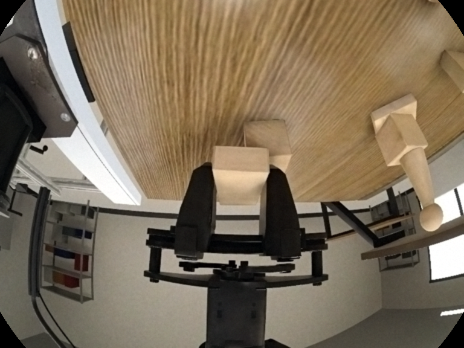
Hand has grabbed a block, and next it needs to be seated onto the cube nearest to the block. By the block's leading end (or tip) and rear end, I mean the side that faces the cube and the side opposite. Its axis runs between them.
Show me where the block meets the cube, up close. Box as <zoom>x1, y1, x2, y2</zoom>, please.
<zoom>130, 110, 300, 280</zoom>
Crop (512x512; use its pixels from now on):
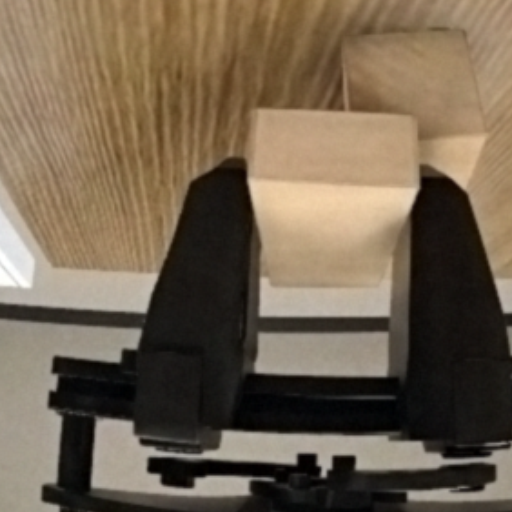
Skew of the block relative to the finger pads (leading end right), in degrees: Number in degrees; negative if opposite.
0
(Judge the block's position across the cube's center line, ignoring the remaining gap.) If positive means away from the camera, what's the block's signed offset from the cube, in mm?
-5.8 mm
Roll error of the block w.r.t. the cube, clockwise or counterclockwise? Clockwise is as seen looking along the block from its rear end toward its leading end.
Clockwise
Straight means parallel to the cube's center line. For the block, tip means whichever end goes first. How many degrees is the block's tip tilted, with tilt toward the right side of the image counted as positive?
4°
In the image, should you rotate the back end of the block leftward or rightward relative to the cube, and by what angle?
Rightward, 4°
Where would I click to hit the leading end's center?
(328, 186)
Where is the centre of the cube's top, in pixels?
(415, 172)
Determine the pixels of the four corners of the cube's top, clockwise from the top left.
(351, 143), (491, 133), (465, 196), (352, 205)
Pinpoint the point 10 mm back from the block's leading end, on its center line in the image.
(328, 229)
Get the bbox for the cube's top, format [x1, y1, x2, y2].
[351, 133, 491, 205]
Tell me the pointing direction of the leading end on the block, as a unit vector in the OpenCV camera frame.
[0.03, -0.90, 0.43]
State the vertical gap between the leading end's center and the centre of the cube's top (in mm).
4.0 mm
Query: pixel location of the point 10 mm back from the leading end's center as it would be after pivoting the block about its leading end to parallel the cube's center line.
(331, 229)
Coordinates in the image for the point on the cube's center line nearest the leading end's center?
(417, 188)
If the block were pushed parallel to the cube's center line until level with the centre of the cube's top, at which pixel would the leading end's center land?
(327, 170)
